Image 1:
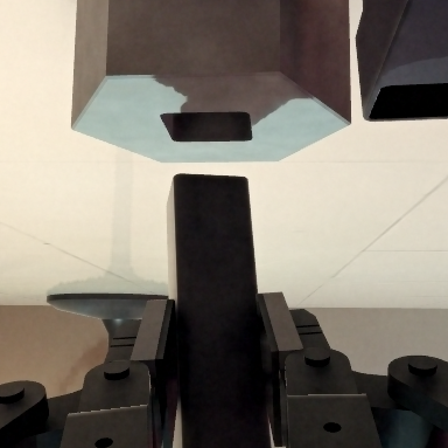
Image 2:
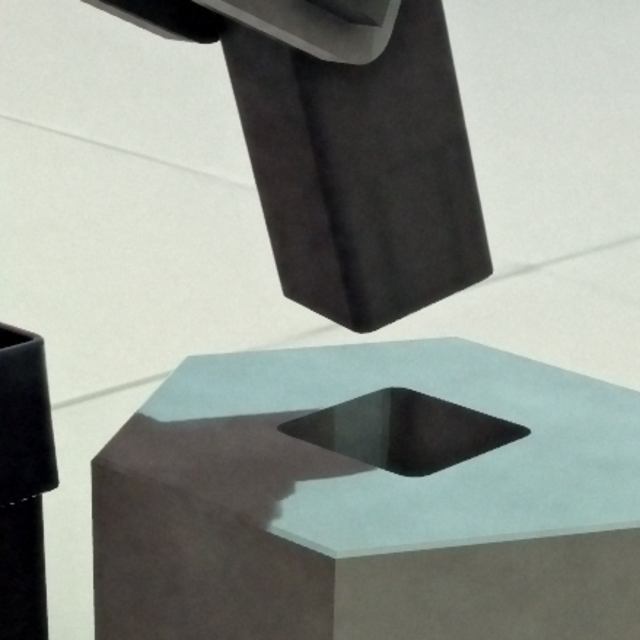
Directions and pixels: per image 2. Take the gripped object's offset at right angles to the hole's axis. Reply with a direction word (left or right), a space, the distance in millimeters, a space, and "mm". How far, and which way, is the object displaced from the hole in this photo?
left 3.0 mm
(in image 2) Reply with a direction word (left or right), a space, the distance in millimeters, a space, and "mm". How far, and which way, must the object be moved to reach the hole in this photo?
right 3.0 mm
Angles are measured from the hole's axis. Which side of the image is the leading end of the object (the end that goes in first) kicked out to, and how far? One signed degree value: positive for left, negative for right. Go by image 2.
-13.4°
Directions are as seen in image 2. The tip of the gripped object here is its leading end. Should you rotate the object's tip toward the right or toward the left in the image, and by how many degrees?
Toward the left, 13.4°
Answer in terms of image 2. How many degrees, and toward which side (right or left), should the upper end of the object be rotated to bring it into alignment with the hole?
13.4° to the right
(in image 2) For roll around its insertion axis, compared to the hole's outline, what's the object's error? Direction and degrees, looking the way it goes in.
Clockwise 16.4°
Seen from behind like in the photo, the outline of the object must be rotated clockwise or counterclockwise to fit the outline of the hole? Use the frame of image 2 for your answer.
counterclockwise
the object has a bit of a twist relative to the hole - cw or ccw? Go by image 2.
cw
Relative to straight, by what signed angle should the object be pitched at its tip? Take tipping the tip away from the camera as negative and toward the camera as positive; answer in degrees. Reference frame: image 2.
+7.6°
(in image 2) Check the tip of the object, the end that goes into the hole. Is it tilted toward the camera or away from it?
Away from it
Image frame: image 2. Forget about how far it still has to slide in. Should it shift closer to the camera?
No
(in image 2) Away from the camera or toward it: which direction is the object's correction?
Away from the camera.
